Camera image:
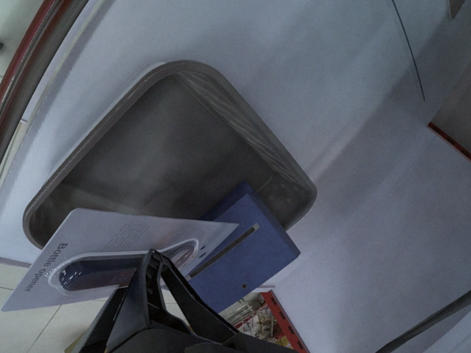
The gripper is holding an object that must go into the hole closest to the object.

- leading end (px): (208, 254)
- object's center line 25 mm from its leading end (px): (194, 256)
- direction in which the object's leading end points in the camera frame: [0.49, 0.22, 0.84]
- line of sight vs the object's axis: 25°
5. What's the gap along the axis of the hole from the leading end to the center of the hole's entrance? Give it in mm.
Hard to tell from this far: probably 7 to 37 mm. A closer look would settle it.
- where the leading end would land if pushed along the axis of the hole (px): (220, 251)
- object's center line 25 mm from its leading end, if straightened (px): (196, 256)
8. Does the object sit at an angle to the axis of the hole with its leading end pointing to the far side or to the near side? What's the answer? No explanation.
near side
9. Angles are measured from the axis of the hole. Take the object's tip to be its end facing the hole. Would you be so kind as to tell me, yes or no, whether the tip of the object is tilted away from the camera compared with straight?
No
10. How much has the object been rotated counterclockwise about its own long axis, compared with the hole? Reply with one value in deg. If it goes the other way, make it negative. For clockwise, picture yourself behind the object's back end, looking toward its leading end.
5
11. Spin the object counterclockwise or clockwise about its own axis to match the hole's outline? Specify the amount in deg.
5° clockwise
